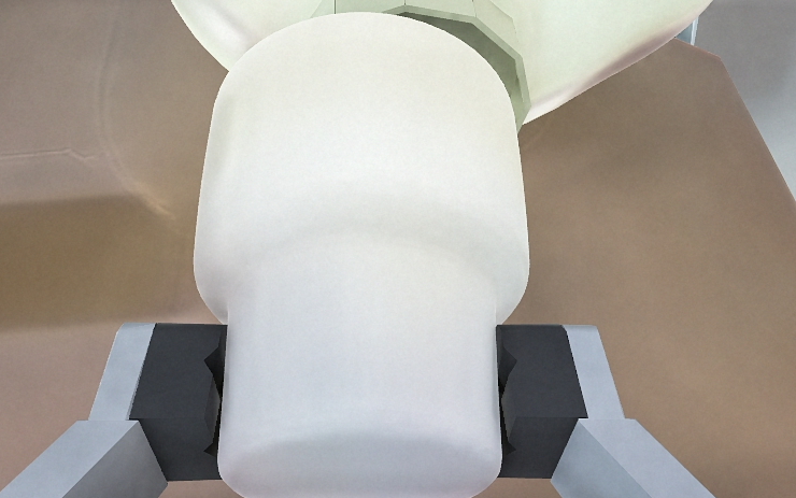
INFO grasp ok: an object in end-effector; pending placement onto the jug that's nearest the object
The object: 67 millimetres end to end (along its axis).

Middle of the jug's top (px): (408,114)
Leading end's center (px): (365,137)
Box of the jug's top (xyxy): [286, 6, 532, 194]
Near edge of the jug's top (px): (405,5)
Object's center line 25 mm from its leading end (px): (363,238)
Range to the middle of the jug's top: 14.4 cm
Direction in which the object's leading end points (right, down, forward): [-0.02, -0.81, 0.59]
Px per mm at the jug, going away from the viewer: 3.6
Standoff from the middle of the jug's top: 10.0 mm
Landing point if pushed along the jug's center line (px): (364,103)
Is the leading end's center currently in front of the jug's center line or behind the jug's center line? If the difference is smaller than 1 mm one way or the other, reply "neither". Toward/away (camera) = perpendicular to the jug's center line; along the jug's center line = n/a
In front
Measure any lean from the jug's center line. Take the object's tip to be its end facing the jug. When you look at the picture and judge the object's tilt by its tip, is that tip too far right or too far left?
The tip is too far right.
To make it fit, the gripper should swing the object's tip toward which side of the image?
Left
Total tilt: 2°
